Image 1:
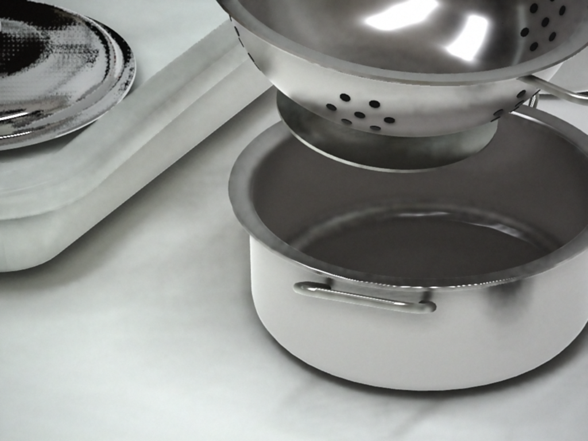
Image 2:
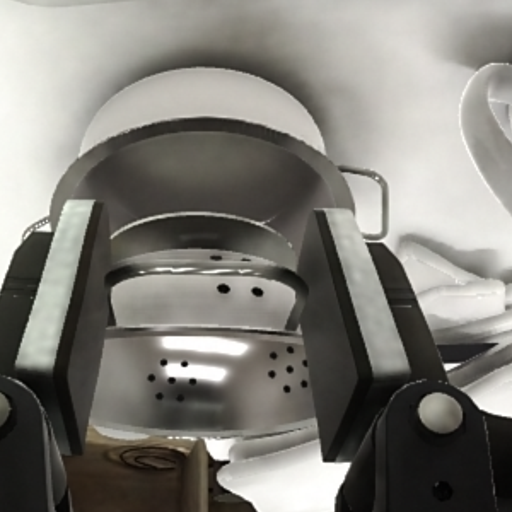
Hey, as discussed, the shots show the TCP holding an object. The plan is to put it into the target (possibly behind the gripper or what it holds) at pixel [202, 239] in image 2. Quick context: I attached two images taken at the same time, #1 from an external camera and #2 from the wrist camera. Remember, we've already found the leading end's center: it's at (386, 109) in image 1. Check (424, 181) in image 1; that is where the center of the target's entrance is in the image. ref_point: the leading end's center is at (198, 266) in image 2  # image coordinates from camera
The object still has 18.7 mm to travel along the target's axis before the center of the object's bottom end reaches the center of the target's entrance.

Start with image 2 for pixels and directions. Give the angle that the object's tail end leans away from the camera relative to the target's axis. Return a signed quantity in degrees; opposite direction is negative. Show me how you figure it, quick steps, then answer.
Leading end at (198, 266)
30 mm back along its center line: (196, 364)
If it were straight, that would be at (197, 358)
The difference has a component of 6.9 px away from the camera
At about 1.68 px/mm, that's 6.9 / 1.68 = 4.1 mm
Its tail end leans asin(4.1 / 30) = 8° that way, so its leading end points towards the camera
=> 8

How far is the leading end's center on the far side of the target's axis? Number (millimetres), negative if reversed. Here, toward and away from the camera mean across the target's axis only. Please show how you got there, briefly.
Image 2: leading end at (198, 266), target at (202, 239)
Image 1: leading end at (386, 109), target at (424, 181)
Let g be the gap along the axis, d the offset away from image 2's camera, and s the offset to the right in image 2
s ≈ -1.2 mm
In image 2 it looks 7.9 mm out along the axis: 0.77 g + 0.63 d = 7.9
In image 1 it looks 18.2 mm out along the axis: 0.86 g - 0.25 d + 0.44 s = 18.2
Solving: g = 18.8 mm, d = -10.4 mm
=> -10.4

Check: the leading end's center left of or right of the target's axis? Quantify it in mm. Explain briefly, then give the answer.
Leading end at (198, 266), target at (202, 239)
Gap along the axis ≈ 18.7 mm
Pushed straight in, it lands at (198, 217)
Its miss has a component of 3.8 px left
Scale that way ≈ 3.14 px/mm
Offset = 3.8 / 3.14 = 1.2 mm
=> left, 1.2 mm

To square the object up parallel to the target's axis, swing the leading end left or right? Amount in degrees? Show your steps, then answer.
Leading end at (198, 266)
30 mm back along its center line: (196, 364)
If it were straight, that would be at (197, 358)
The difference has a component of 0.6 px left
At about 3.85 px/mm, that's 0.6 / 3.85 = 0.2 mm
Its tail end leans asin(0.2 / 30) = 0° that way
=> 0°
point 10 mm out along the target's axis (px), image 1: (424, 147)
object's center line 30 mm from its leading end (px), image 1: (401, 7)
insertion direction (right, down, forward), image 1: [0.02, 0.86, 0.52]
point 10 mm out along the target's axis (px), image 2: (202, 263)
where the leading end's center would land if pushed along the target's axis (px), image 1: (386, 173)
